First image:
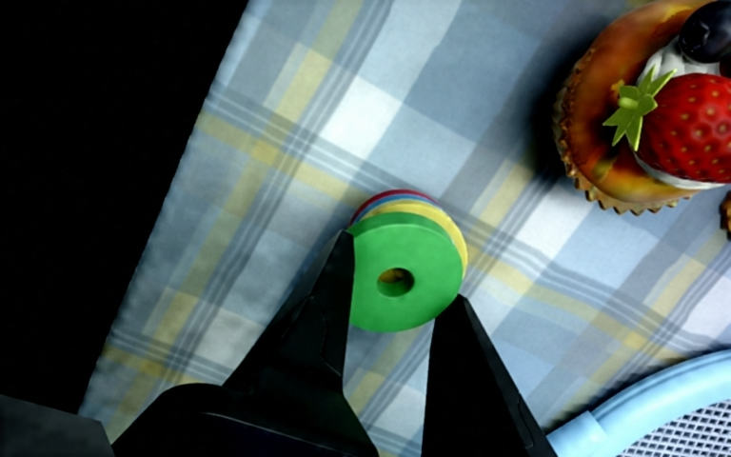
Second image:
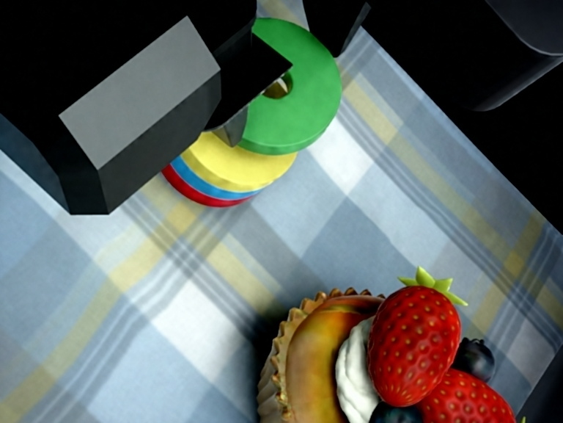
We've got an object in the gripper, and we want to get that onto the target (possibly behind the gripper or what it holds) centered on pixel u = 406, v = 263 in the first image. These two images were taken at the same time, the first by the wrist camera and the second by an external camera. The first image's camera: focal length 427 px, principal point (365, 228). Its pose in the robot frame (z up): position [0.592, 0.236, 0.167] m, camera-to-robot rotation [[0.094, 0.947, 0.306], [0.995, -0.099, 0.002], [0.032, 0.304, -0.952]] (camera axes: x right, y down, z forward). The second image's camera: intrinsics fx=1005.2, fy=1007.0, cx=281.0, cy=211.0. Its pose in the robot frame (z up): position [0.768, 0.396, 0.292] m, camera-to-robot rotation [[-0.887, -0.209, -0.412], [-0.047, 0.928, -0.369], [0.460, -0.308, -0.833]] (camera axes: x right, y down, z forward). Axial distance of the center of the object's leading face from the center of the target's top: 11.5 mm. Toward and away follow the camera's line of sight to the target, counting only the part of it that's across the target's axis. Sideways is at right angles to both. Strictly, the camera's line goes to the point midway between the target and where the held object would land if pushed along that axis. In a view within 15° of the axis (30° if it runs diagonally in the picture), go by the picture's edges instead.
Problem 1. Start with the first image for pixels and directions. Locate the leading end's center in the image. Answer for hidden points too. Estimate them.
(391, 268)
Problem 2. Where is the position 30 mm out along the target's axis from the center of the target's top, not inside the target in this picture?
(419, 302)
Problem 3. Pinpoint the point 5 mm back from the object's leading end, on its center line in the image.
(394, 277)
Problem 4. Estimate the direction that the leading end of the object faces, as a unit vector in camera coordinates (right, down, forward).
[-0.10, -0.53, 0.84]
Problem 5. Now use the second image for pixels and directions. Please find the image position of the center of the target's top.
(241, 120)
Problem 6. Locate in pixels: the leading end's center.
(268, 91)
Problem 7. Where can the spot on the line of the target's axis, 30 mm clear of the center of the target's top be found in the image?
(284, 81)
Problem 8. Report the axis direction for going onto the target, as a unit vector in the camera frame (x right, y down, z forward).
[-0.46, 0.31, 0.83]
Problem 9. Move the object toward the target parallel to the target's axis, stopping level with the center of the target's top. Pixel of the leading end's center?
(252, 105)
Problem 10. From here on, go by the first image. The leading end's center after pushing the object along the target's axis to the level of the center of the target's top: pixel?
(388, 255)
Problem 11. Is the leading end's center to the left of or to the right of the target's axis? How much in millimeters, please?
left, 5.5 mm
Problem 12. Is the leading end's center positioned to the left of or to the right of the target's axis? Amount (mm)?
left, 5.5 mm
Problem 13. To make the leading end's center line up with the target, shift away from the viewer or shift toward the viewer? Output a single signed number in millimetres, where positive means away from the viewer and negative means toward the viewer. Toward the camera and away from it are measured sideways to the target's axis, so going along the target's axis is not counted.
+4.7
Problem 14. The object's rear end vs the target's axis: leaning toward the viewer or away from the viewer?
away
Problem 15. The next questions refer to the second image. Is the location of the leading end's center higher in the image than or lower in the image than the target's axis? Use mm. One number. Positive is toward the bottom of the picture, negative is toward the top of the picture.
-1.0
